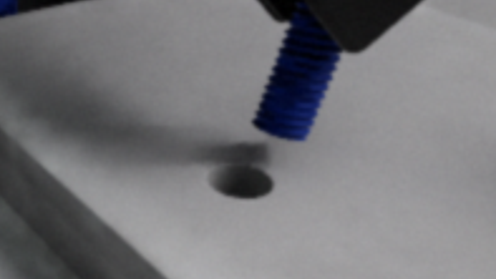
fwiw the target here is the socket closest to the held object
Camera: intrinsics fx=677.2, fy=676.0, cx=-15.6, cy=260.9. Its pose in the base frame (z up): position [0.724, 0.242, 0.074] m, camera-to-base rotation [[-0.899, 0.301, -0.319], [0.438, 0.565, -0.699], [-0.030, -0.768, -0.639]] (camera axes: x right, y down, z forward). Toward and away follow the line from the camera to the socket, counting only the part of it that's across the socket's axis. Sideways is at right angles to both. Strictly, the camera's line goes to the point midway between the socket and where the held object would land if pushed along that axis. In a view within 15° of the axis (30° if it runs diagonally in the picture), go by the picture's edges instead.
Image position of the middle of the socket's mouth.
[239, 179]

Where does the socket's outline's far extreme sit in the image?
[243, 164]

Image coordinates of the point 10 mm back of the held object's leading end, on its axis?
[305, 62]

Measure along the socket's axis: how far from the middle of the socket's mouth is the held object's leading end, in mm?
4.5 mm

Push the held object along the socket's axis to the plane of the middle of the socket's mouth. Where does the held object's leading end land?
[271, 157]

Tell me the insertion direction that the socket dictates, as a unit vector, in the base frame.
[0.00, 0.00, -1.00]

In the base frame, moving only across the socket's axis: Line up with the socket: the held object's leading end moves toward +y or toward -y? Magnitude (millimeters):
+y, 2.4 mm

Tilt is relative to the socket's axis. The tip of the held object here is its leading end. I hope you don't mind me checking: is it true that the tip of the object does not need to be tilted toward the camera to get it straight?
Yes

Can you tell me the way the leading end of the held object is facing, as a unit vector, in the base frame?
[0.24, 0.07, -0.97]

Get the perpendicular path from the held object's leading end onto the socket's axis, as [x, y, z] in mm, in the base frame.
[8.3, 2.4, 0.0]

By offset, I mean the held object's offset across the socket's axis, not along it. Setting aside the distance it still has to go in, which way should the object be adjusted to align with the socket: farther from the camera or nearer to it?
Nearer

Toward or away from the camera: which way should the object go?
Toward the camera

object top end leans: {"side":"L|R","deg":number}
{"side":"R","deg":5.8}
